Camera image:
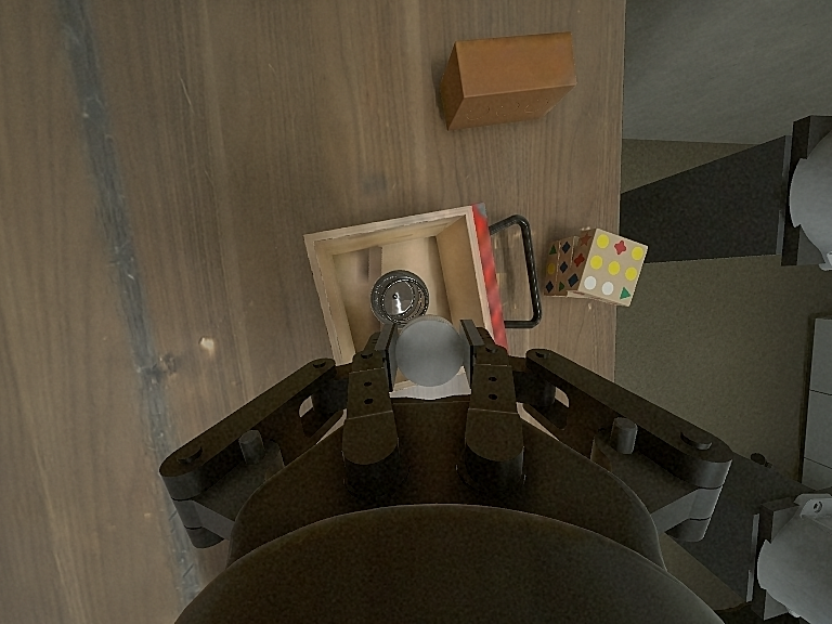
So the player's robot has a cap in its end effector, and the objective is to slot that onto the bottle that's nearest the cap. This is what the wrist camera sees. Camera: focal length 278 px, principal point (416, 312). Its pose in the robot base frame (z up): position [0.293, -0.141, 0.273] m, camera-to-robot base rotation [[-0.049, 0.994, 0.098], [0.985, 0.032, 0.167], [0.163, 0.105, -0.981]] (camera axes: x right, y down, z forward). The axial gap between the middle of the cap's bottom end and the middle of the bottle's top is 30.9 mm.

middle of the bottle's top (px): (405, 302)
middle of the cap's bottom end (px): (429, 345)
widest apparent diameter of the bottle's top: 48 px
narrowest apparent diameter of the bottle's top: 47 px
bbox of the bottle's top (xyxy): [380, 278, 428, 326]
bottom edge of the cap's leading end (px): (428, 375)
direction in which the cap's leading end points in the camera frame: [0.04, -0.12, 0.99]
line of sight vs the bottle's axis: 8.2 degrees
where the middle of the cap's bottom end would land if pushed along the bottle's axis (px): (419, 335)
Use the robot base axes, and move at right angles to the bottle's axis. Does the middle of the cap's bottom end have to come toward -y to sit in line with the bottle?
yes
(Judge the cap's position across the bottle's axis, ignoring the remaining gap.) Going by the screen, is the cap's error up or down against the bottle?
The error is down on the screen.
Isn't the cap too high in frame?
No
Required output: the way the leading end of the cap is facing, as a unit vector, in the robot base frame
[-0.03, 0.20, -0.98]
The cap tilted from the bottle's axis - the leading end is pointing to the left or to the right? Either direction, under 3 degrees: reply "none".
right
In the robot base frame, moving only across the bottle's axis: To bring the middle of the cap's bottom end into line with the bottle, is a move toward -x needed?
yes
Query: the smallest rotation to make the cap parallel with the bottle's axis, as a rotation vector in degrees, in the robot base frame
[-11, -2, 0]
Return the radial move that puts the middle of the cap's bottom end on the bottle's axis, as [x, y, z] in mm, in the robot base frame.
[-22.7, -11.4, 0.0]
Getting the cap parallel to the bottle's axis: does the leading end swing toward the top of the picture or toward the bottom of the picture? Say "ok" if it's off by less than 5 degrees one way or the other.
ok
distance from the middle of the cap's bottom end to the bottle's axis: 25 mm
